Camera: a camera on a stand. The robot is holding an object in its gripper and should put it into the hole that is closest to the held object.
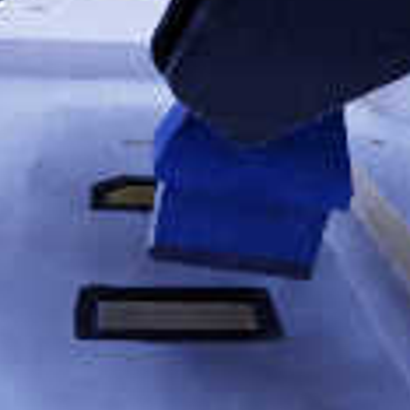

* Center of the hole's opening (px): (176, 312)
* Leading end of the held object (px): (228, 258)
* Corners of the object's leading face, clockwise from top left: (148, 234), (297, 255), (310, 281), (149, 260)
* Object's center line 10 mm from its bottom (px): (247, 176)
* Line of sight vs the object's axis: 66°
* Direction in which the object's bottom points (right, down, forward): [-0.25, 0.91, 0.34]

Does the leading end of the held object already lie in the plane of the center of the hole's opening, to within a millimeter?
No
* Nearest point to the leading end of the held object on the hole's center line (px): (180, 251)
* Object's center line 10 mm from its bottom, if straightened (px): (236, 176)
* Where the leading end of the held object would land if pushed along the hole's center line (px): (222, 318)

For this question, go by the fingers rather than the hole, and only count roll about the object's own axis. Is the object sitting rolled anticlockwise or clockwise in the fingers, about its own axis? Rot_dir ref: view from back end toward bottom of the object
Clockwise

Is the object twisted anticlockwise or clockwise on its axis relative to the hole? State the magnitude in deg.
0°

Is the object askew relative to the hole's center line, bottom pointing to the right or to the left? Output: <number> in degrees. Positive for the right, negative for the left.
-7

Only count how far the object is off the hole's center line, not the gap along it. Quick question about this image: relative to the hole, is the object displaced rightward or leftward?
It's displaced rightward.

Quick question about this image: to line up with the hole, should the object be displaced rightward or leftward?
It should be displaced leftward.

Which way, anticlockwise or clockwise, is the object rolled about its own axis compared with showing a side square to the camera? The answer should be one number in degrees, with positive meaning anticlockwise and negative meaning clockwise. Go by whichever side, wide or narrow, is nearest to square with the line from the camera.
+13
